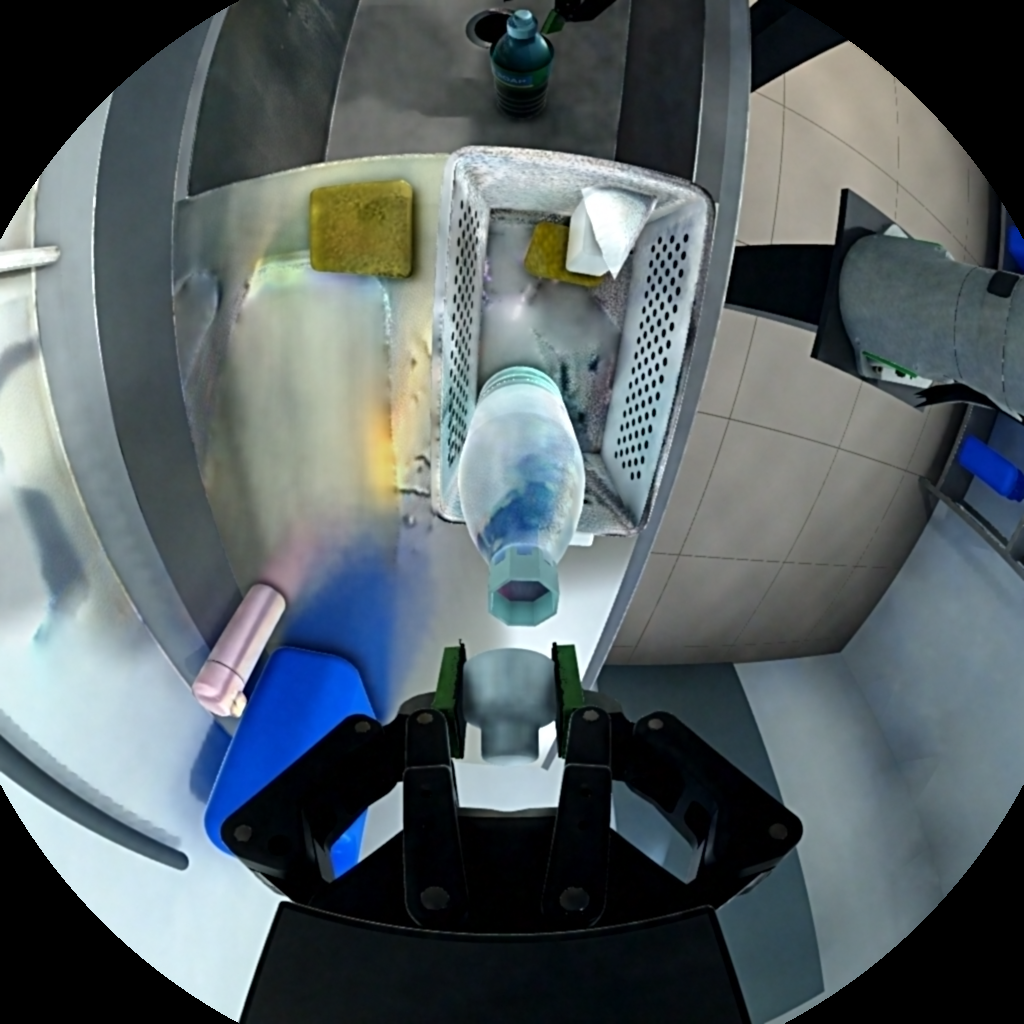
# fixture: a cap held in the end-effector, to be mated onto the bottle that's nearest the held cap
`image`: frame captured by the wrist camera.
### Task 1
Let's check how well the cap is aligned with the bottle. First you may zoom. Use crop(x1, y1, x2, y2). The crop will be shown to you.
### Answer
crop(360, 550, 680, 870)
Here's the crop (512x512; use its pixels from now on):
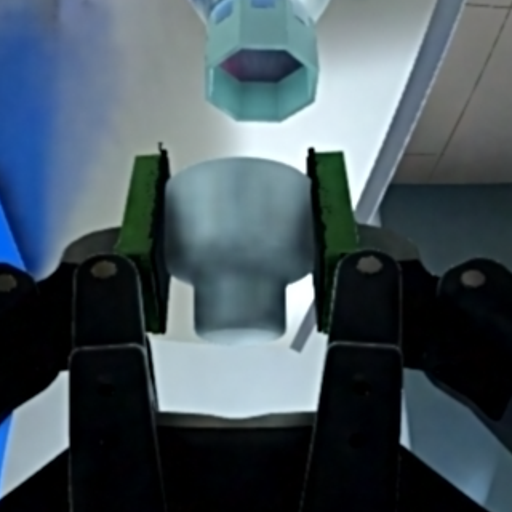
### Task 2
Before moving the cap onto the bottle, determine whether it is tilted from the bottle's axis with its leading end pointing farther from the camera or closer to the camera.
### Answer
Closer
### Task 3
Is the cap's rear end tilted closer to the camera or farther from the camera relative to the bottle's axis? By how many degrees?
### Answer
Farther, 8°
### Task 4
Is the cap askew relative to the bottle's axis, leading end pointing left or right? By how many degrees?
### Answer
Left, 1°
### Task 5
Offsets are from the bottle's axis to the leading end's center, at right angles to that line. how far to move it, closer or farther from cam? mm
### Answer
closer, 13.0 mm
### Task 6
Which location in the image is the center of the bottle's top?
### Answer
[261, 85]
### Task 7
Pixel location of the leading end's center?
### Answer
[239, 189]
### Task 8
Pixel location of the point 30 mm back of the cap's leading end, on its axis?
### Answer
[240, 311]
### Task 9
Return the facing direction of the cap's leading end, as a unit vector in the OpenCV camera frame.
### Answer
[-0.01, -0.66, 0.75]
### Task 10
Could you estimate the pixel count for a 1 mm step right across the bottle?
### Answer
4.1
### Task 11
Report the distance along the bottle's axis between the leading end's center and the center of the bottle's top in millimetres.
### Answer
21.6 mm
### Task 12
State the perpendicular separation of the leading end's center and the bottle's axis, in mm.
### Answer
13.9 mm
